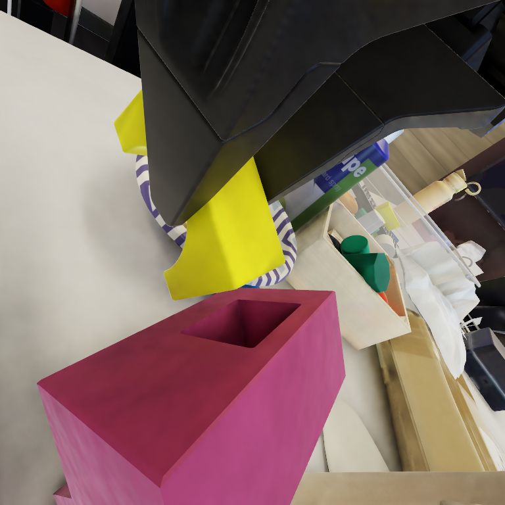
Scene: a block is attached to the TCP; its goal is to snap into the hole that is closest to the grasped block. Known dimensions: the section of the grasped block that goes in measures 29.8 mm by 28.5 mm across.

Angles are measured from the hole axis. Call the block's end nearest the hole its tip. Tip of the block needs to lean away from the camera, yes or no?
Yes

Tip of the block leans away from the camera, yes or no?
No

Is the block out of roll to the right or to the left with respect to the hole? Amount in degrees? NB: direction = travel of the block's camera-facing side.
right, 1°

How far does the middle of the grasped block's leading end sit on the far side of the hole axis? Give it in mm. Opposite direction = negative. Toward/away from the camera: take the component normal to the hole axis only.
1.0

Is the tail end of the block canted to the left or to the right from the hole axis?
left

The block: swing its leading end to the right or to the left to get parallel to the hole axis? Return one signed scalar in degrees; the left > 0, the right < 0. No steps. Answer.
8

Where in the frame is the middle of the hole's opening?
x=243, y=317

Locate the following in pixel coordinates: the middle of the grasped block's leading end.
x=231, y=281

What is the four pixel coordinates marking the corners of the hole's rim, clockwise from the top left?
x=178, y=333, x=237, y=299, x=302, y=303, x=253, y=349

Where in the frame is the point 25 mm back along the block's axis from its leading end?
x=209, y=210

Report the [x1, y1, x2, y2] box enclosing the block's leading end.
[171, 262, 287, 302]

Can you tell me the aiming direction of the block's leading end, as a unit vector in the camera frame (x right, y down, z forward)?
[0.30, 0.95, 0.03]

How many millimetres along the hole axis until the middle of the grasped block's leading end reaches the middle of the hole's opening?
12.8 mm

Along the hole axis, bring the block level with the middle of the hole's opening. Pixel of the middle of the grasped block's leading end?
x=238, y=317

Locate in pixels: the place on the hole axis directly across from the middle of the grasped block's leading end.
x=236, y=281

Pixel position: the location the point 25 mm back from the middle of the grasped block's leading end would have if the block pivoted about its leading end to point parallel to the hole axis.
x=218, y=207

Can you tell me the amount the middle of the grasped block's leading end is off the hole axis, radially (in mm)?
1.9 mm
